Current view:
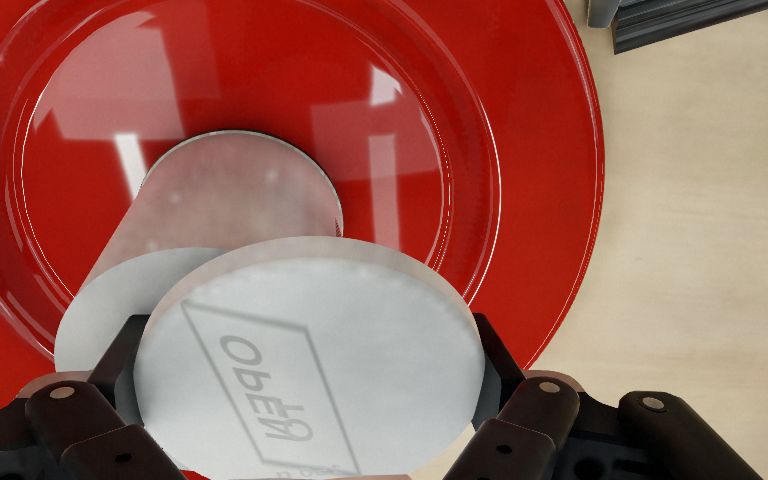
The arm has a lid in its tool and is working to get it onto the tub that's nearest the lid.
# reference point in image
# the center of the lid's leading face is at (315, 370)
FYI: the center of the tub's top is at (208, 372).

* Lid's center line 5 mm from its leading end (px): (315, 387)
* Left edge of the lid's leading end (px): (139, 361)
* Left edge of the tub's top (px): (53, 362)
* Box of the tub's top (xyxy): [52, 247, 352, 472]
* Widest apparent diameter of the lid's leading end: 341 px
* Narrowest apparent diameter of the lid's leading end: 234 px
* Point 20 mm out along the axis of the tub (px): (196, 430)
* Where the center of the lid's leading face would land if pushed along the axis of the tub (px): (314, 341)
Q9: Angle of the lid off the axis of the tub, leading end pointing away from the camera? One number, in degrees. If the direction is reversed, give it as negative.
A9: -7
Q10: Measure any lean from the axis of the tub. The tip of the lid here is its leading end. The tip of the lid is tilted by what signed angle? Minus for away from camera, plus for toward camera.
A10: +7°
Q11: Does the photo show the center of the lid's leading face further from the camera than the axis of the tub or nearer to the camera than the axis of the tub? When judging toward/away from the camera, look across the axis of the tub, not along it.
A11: Nearer
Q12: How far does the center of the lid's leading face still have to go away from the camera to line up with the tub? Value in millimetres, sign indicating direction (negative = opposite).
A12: 12
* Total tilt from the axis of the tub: 7 degrees
